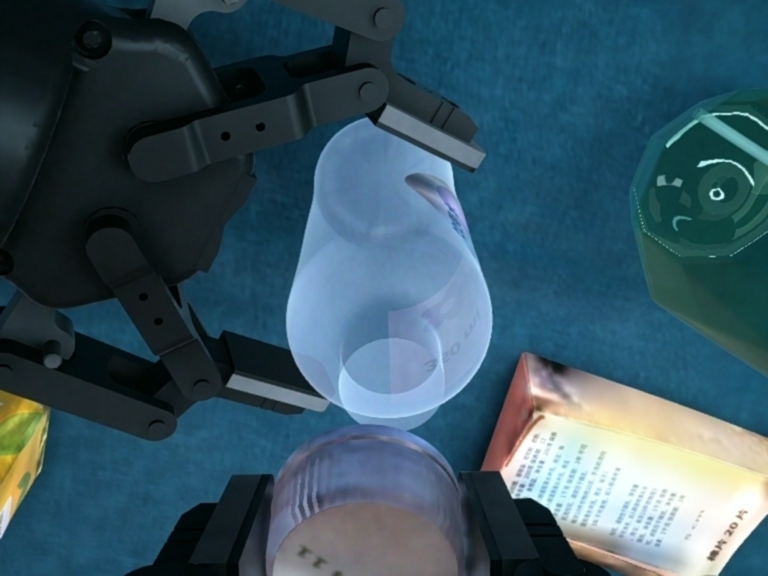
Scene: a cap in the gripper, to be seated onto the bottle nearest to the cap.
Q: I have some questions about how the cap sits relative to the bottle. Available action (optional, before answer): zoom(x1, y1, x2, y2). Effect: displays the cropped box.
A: zoom(150, 126, 600, 576)
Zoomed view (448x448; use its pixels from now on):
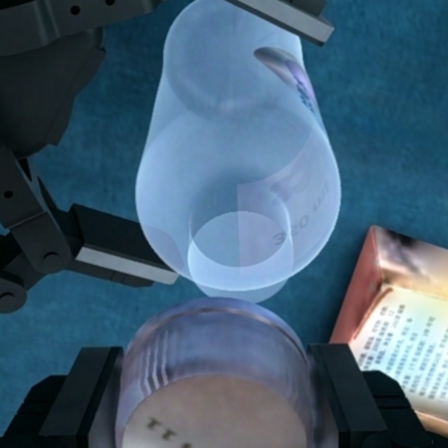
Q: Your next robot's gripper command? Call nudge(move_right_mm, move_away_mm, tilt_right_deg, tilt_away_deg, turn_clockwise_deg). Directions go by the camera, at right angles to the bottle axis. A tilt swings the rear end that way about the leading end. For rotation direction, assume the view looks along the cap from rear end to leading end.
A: nudge(6.1, 5.0, 0, -4, 0)
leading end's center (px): [215, 373]
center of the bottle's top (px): [240, 259]
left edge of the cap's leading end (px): [122, 377]
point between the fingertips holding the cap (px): [216, 413]
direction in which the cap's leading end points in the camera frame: [-0.02, -0.43, 0.90]
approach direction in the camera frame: [-0.02, -0.37, 0.93]
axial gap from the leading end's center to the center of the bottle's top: 51 mm
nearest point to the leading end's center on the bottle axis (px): [250, 395]
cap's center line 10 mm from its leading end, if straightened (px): [215, 409]
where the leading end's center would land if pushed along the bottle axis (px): [214, 241]
